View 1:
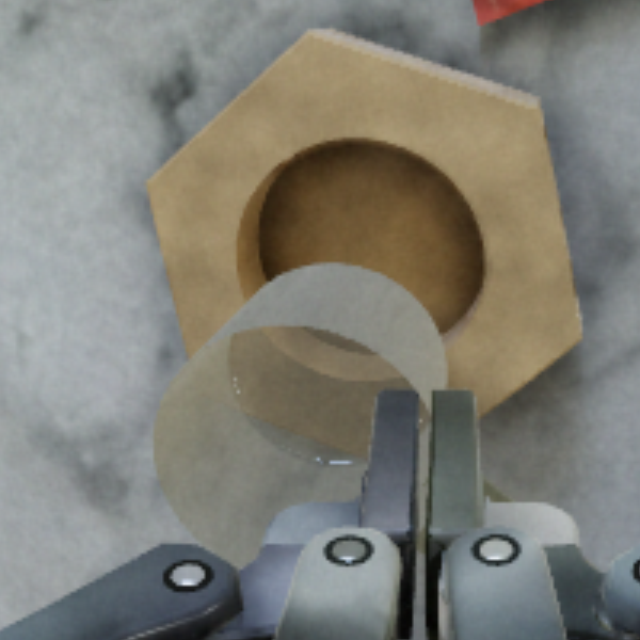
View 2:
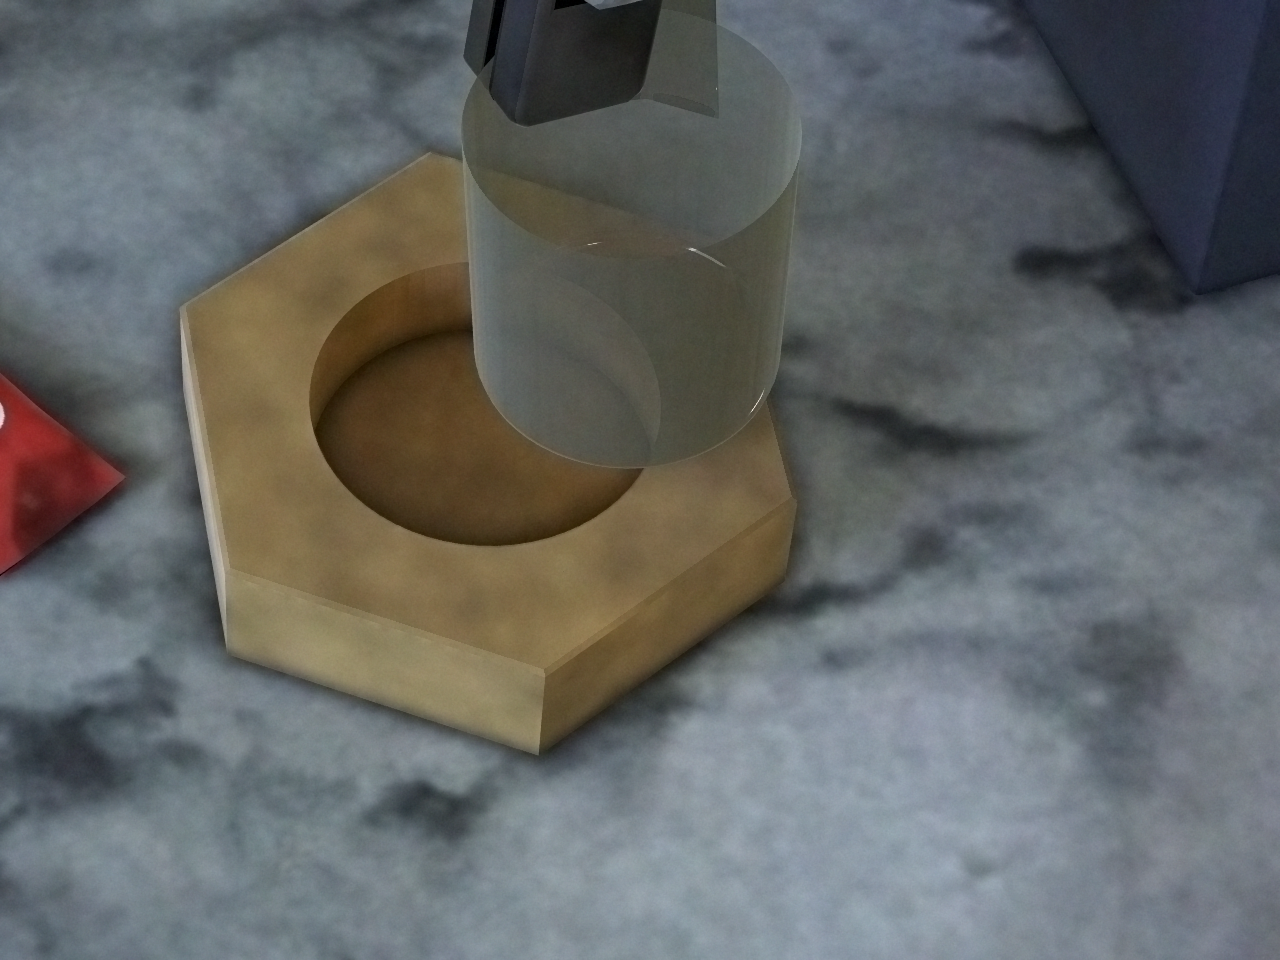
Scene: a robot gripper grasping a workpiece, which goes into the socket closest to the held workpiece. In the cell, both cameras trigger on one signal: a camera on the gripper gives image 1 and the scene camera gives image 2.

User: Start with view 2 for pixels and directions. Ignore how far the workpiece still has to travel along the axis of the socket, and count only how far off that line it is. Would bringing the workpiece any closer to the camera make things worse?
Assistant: No
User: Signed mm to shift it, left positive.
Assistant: 19.6 mm
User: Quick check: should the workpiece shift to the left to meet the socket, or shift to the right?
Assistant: It should shift to the left.
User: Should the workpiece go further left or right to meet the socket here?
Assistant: left
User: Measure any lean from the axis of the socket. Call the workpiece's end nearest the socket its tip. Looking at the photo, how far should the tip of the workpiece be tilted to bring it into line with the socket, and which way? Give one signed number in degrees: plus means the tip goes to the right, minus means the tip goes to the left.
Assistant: -3°
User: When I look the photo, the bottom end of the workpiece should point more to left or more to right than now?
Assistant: left
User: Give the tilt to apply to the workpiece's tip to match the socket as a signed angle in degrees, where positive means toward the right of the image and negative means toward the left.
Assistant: -3°
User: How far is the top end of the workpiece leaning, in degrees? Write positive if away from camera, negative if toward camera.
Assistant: +2°
